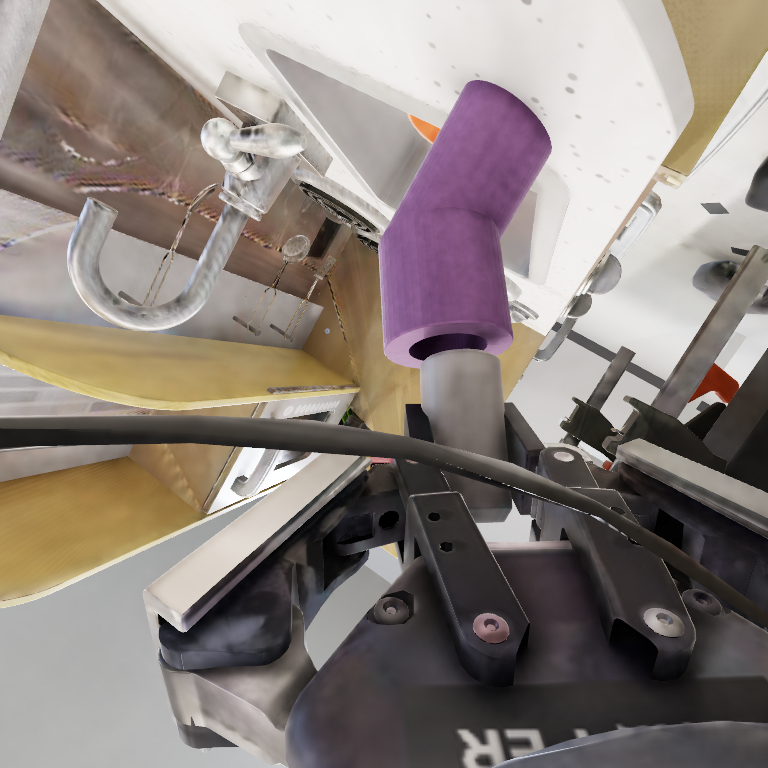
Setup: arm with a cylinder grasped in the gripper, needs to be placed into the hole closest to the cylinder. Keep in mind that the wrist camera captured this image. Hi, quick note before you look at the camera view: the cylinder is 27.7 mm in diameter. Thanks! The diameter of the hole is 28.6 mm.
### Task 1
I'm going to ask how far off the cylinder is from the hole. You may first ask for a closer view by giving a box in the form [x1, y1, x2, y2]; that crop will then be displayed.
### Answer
[330, 320, 600, 590]
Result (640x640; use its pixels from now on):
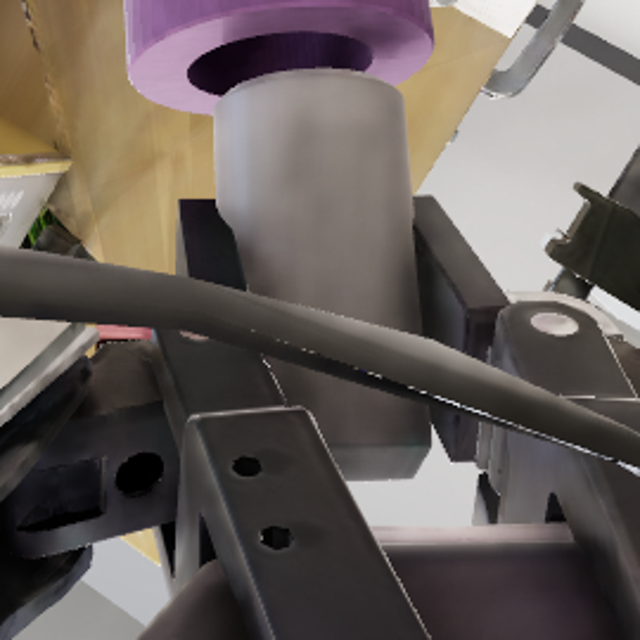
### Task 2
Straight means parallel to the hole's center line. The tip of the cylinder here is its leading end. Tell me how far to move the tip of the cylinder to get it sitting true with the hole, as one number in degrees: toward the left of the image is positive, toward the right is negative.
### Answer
2.4°
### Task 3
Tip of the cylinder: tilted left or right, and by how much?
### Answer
Right by 2.4°
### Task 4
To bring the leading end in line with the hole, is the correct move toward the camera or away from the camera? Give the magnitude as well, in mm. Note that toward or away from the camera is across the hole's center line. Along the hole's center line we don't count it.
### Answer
Away, 5.6 mm
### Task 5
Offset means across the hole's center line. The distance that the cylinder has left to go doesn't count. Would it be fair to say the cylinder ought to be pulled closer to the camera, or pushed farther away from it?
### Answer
pushed
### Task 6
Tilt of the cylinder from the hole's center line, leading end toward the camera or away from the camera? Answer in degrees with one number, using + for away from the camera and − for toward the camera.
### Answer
-1.2
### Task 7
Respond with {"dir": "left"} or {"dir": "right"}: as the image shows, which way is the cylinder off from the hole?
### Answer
{"dir": "right"}
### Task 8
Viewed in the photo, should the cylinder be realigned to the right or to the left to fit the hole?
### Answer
Left
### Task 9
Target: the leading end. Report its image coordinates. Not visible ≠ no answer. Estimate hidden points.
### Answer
(306, 94)
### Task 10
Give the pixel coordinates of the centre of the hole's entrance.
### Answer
(279, 68)
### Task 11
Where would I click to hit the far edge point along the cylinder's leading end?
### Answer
(308, 120)
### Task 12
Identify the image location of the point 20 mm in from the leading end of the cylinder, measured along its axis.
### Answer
(314, 228)
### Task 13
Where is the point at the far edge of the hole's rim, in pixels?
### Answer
(283, 98)
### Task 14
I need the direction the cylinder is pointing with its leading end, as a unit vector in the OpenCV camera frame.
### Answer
[-0.01, -0.96, 0.26]
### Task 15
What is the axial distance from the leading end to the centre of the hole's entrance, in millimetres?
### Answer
6.7 mm
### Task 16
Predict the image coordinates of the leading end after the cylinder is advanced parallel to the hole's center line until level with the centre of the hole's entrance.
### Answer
(302, 52)
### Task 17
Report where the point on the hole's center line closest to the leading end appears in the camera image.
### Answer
(283, 109)
